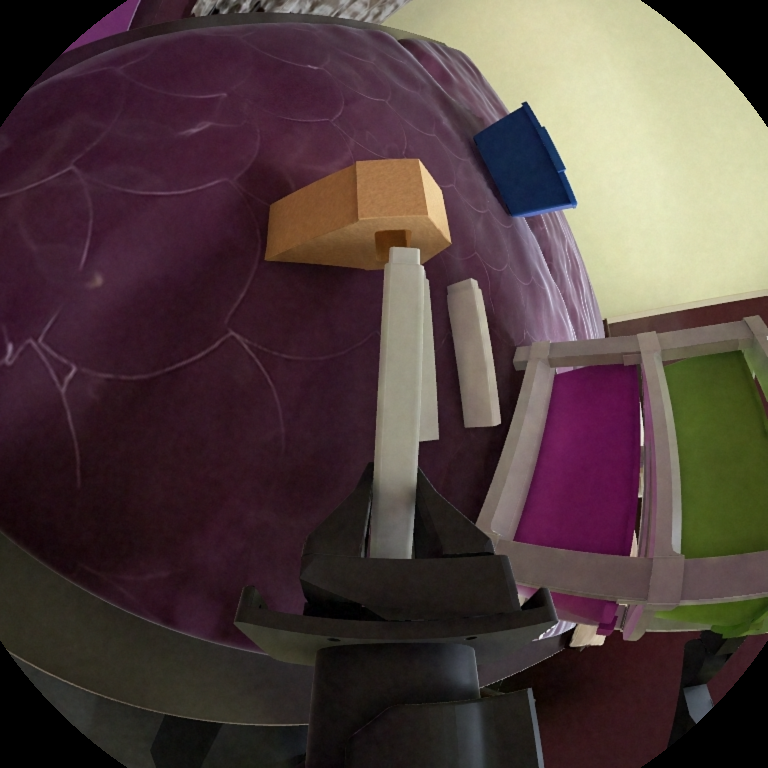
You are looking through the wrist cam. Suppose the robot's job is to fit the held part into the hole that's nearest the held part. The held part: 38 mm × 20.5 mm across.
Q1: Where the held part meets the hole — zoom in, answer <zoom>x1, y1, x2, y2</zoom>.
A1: <zoom>210, 110, 620, 520</zoom>
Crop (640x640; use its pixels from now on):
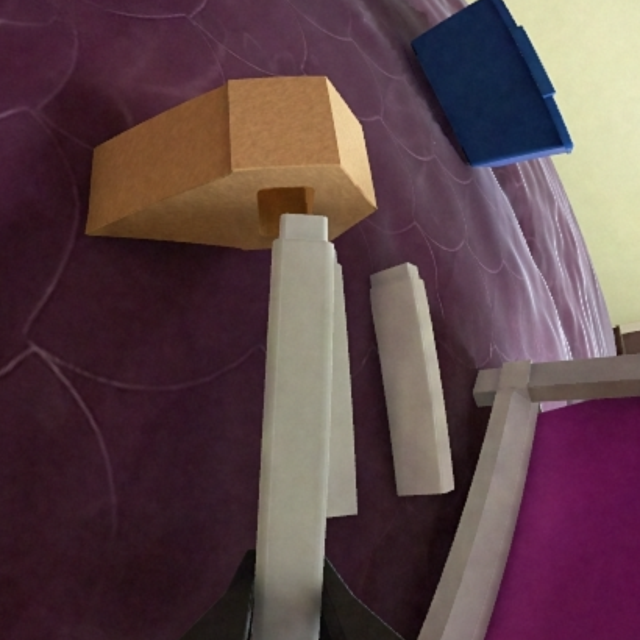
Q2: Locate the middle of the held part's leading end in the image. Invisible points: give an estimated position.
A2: [301, 237]
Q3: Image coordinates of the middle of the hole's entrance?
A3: [285, 213]
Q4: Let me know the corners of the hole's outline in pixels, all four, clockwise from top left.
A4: [256, 188], [315, 186], [309, 233], [259, 236]
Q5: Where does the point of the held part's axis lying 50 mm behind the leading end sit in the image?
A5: [296, 366]
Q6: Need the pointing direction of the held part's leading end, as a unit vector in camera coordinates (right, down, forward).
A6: [0.05, -0.99, 0.11]
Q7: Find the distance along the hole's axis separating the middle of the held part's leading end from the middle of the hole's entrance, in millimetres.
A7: 19.2 mm
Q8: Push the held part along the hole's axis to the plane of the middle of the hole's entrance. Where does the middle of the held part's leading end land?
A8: [296, 194]
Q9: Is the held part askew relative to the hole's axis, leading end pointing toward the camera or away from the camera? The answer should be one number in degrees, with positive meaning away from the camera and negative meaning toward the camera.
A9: 1.2
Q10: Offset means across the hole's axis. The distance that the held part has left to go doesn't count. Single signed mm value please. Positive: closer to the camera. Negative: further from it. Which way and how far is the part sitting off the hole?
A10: 13.7
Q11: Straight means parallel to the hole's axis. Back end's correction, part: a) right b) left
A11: a
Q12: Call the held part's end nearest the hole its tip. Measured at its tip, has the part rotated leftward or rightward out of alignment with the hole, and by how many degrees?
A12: Rightward, 6.6°
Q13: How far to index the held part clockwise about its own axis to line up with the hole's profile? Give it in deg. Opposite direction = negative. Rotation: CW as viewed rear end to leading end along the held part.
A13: -1.5
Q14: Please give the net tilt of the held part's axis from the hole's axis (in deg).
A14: 6.7 deg
